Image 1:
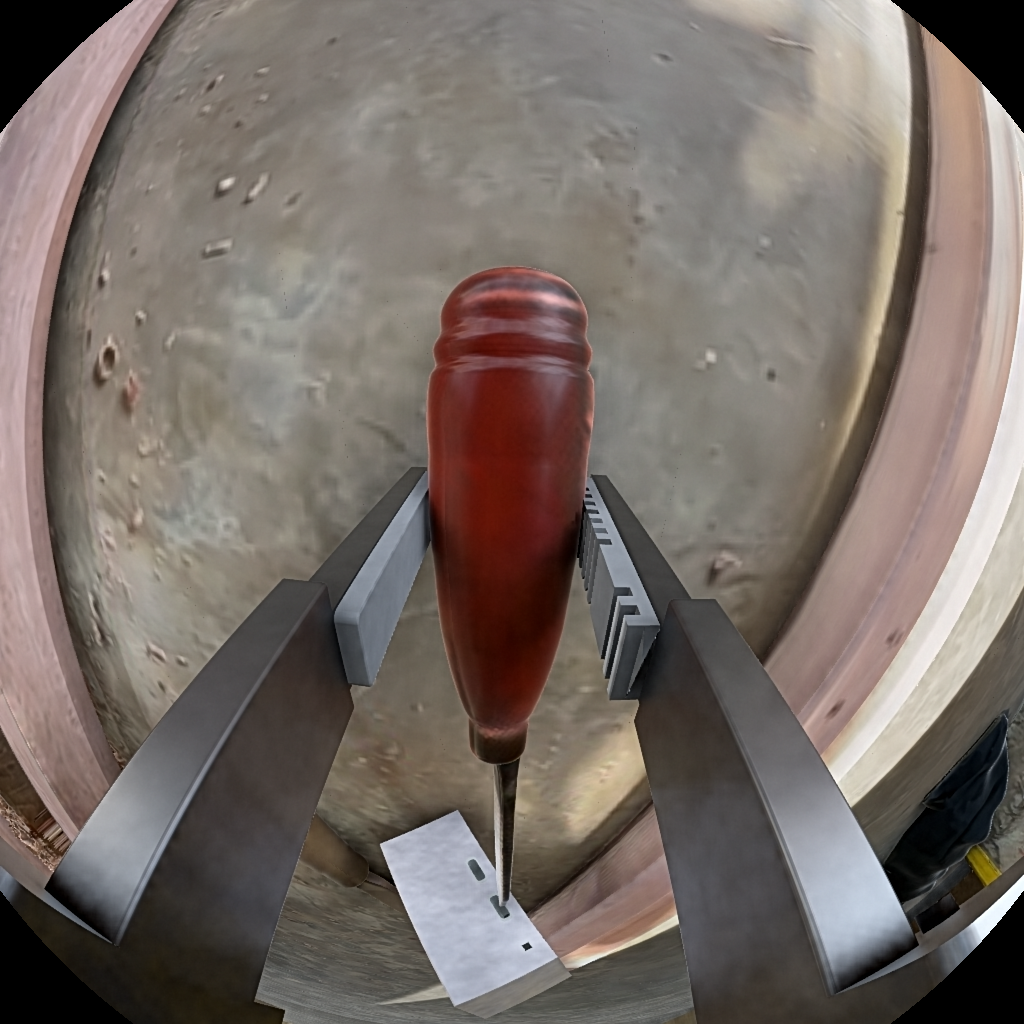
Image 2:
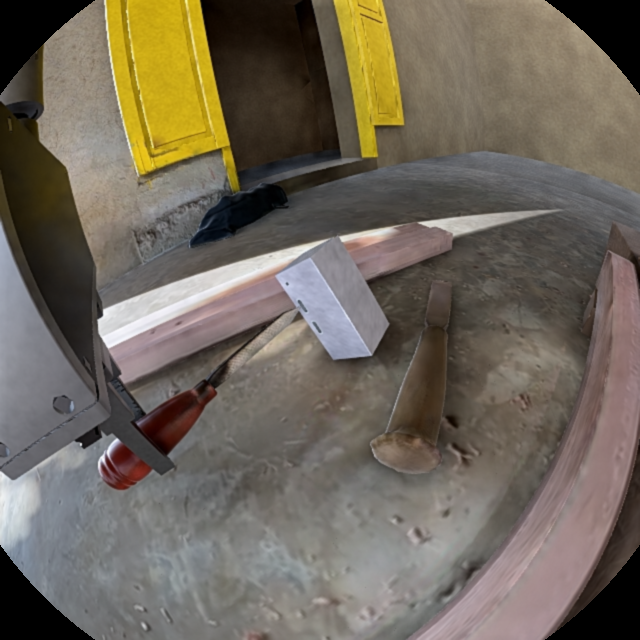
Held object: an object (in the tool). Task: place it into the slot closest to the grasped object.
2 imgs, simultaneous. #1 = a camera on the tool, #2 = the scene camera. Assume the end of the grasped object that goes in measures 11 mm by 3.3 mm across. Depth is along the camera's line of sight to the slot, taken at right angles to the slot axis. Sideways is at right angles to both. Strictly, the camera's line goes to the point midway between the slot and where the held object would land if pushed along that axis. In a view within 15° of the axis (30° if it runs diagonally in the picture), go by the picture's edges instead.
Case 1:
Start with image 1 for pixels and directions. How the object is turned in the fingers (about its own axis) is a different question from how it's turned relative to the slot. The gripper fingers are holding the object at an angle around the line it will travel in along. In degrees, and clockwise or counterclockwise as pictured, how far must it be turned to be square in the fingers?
13 degrees, clockwise

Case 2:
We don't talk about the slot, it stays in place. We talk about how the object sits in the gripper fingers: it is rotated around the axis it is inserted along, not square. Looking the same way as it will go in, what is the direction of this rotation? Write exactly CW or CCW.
CCW

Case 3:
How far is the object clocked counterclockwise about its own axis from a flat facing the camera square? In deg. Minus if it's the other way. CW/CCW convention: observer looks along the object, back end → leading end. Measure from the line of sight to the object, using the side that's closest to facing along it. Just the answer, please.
+14

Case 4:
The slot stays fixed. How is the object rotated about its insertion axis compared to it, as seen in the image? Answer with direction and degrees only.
clockwise 15 degrees

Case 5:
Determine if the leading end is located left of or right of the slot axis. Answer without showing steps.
right

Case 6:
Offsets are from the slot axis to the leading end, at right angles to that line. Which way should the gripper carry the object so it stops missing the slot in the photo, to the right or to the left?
It should carry it to the left.

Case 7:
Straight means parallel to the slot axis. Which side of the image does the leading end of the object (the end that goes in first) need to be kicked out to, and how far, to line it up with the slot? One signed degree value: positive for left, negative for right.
-15°
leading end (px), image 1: [502, 905]
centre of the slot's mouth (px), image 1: [499, 906]
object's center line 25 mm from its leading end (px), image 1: [504, 874]
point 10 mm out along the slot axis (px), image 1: [493, 898]
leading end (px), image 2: [299, 307]
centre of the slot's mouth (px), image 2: [302, 306]
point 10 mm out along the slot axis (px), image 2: [295, 313]
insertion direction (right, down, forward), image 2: [0.50, -0.60, 0.63]
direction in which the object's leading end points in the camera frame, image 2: [0.68, -0.61, 0.42]
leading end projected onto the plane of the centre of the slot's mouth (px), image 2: [300, 305]
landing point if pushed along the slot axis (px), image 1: [503, 906]
